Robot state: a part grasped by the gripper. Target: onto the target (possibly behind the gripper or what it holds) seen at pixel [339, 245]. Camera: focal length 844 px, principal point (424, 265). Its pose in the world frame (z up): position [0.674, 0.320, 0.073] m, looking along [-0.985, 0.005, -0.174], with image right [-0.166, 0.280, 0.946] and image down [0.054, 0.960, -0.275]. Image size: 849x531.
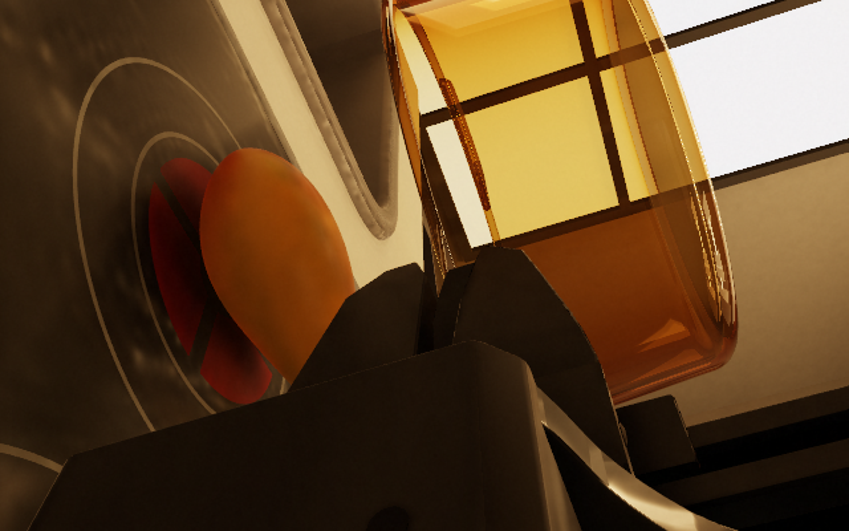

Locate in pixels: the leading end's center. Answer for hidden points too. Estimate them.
(463, 217)

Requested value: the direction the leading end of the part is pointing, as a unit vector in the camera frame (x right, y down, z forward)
[-0.94, 0.29, 0.18]

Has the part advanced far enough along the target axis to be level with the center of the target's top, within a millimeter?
No

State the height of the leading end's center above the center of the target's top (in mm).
25 mm

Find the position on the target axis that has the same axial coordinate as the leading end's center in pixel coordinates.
(462, 208)

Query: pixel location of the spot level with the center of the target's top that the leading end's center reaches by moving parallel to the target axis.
(339, 254)

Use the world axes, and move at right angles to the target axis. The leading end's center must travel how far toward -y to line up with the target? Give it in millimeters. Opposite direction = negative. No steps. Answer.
2

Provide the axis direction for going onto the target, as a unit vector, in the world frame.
[0.00, 0.00, -1.00]

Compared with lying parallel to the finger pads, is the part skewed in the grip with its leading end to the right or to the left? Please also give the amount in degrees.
Left, 89.9 deg

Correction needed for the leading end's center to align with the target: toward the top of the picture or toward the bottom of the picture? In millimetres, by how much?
Up, 2 mm

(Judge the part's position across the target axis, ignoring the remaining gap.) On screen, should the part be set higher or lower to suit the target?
higher

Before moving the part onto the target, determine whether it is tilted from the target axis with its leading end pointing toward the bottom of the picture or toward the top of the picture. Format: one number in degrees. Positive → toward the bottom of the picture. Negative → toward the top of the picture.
1.0

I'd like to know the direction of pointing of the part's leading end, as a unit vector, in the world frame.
[-0.01, 0.02, -1.00]
